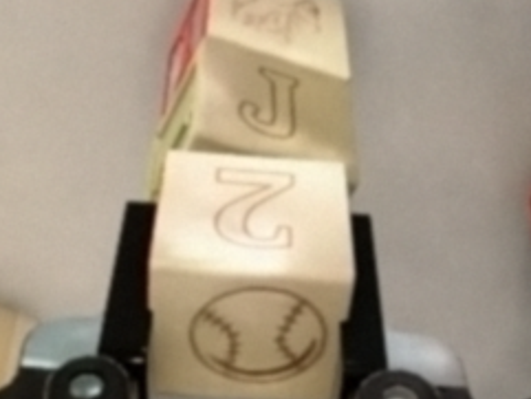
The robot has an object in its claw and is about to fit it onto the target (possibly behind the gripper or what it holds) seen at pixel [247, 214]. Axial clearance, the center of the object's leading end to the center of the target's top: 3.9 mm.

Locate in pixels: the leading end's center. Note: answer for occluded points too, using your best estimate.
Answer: (249, 221)
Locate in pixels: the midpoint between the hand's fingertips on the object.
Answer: (247, 248)
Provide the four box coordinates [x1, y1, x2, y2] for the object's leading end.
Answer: [160, 145, 345, 288]
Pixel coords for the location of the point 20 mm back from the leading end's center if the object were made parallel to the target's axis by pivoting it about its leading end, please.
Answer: (248, 307)
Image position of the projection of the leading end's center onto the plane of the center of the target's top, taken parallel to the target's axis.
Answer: (249, 206)
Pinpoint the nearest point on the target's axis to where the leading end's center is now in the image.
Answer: (246, 230)
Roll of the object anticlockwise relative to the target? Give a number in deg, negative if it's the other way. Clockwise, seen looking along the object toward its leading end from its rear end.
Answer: 18
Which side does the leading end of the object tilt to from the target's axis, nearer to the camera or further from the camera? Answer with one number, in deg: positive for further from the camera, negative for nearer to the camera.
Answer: 6
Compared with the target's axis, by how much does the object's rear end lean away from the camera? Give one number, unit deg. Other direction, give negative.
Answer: -6
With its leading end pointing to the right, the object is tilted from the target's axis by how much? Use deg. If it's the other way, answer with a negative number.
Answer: 1
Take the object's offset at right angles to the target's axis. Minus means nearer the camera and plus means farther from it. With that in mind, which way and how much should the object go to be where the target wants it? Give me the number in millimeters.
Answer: +2 mm
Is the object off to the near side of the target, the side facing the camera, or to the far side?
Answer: near
